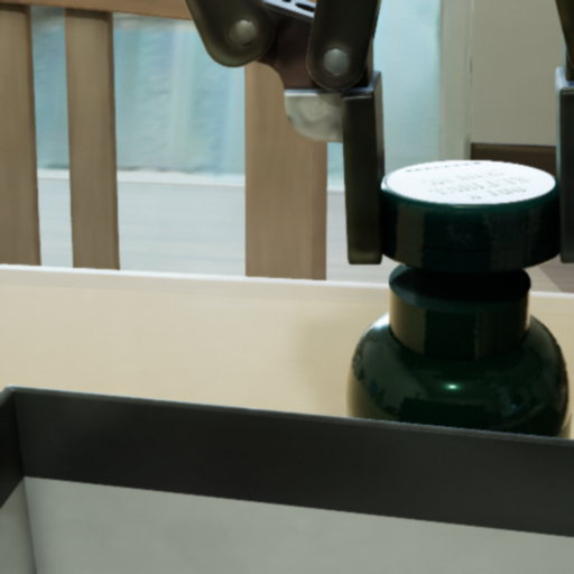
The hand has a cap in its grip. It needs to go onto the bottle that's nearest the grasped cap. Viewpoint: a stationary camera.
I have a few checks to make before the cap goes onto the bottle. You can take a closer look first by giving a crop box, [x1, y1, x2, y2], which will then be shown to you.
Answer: [304, 120, 574, 390]
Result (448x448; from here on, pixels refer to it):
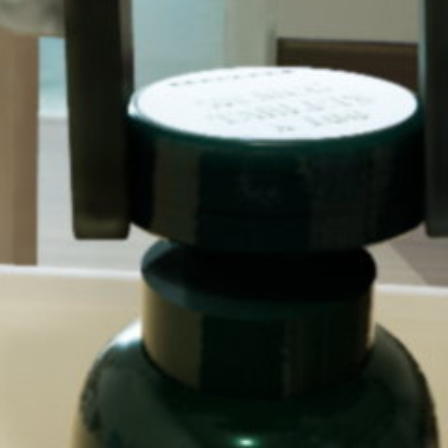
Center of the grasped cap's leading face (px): [273, 208]
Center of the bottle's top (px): [258, 266]
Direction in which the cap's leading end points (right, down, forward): [0.02, 0.95, 0.33]
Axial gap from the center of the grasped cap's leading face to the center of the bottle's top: 7.3 mm
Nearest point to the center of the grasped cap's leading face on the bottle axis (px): [259, 216]
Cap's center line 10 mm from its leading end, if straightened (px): [275, 137]
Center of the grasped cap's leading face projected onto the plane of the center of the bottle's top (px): [272, 259]

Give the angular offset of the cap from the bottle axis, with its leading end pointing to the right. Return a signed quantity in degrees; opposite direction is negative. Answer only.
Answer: 0.2

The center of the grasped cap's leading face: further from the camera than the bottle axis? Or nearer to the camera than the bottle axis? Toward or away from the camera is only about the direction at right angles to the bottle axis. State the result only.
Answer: Further

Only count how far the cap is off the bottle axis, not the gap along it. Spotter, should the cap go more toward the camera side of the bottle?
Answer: Yes

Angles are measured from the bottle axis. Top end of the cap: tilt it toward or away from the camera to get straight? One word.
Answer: toward
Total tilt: 7.4 degrees
